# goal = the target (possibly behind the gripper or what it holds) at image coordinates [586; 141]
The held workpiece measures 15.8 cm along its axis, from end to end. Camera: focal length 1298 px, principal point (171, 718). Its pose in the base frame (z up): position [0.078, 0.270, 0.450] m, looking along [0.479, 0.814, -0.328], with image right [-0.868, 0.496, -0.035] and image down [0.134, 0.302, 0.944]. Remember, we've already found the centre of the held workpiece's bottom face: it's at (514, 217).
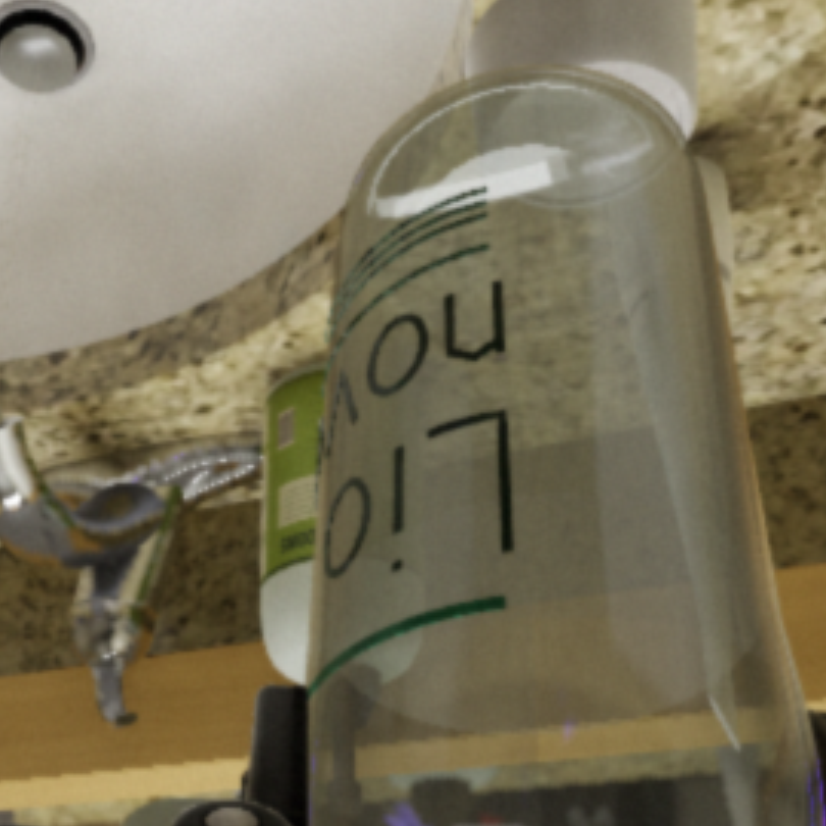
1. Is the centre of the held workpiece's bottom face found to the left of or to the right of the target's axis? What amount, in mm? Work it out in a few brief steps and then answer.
Leading end at (514, 217), target at (586, 141)
Gap along the axis ≈ 12.8 mm
Pushed straight on, it lands at (510, 153)
Its miss has a component of 77.4 px to the left
Scale that way ≈ 6.51 px/mm
Offset = 77.4 / 6.51 = 11.9 mm
=> 11.9 mm left
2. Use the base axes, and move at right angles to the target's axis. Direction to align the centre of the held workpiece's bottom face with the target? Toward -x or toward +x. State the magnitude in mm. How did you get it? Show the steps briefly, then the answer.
Move to the right ≈ 11.9 mm, along [-0.98, 0.20, 0.00]
Move away from the viewer ≈ 0.7 mm, along [0.20, 0.98, 0.00]
x: 11.9 × -0.98 + 0.7 × 0.2 = -11.5 mm
=> 11.5 mm -x
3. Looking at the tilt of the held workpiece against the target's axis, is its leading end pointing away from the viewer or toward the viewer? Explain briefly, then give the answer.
If it were straight, the held workpiece would be seen about 51° from end-on
It's seen about 39° from end-on
Its tail end leans 51 - 39 = 12° toward the viewer, so its leading end points away from the viewer
=> away
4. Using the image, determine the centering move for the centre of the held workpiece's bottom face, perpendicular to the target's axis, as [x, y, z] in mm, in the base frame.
[-11.5, 3.1, 0.0]
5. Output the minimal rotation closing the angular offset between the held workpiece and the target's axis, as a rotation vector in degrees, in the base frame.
[-11, 2, 0]
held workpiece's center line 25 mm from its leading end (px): (520, 328)
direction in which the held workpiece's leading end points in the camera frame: [0.10, -0.86, 0.49]
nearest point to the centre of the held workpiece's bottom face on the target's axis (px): (592, 206)
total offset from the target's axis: 11.9 mm
